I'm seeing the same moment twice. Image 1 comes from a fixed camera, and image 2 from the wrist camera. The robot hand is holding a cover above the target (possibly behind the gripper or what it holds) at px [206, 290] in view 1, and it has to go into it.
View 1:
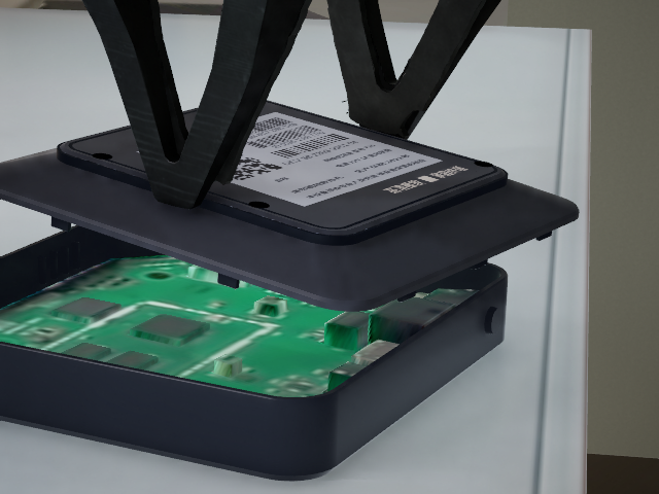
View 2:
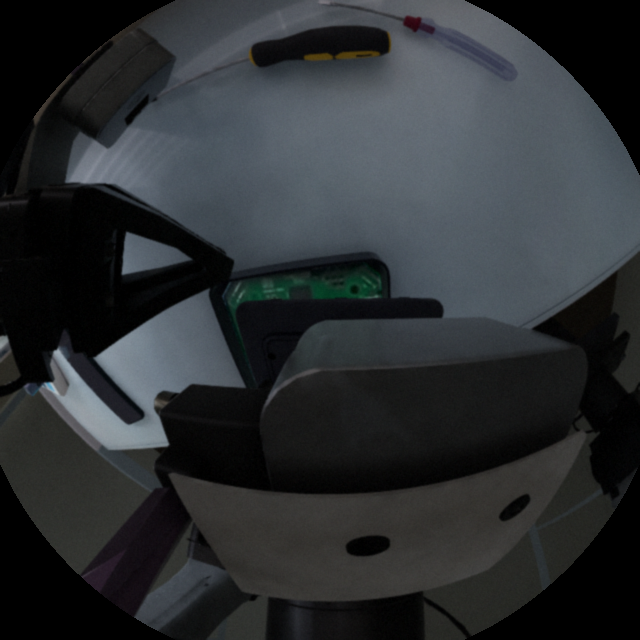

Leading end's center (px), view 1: (282, 208)
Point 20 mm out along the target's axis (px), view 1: (207, 205)
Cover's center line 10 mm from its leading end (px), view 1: (286, 167)
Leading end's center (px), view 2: (339, 372)
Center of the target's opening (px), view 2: (306, 349)
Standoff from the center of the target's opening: 15.7 mm
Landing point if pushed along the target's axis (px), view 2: (339, 356)
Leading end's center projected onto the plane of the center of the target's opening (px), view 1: (280, 273)
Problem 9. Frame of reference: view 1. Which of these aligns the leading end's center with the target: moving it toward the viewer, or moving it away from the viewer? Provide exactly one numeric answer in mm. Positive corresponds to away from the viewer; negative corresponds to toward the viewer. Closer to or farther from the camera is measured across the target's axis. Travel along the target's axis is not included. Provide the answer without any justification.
-14.0
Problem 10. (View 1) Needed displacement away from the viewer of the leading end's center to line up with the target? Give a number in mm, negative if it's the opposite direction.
-14.0
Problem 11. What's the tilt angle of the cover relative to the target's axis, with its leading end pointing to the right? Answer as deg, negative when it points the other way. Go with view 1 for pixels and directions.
-5
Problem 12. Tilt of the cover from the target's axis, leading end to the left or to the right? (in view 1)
Left
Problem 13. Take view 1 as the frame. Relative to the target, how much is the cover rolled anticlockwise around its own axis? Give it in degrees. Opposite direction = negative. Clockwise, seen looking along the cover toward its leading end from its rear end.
-7
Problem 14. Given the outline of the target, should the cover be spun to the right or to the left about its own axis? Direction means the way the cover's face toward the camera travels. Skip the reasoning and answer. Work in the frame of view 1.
Right
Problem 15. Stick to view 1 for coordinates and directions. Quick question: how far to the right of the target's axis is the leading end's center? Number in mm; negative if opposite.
17.0
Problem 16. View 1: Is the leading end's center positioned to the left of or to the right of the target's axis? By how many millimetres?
17.0 mm right
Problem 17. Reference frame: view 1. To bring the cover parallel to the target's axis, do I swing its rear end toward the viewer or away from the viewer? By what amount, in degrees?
3° away
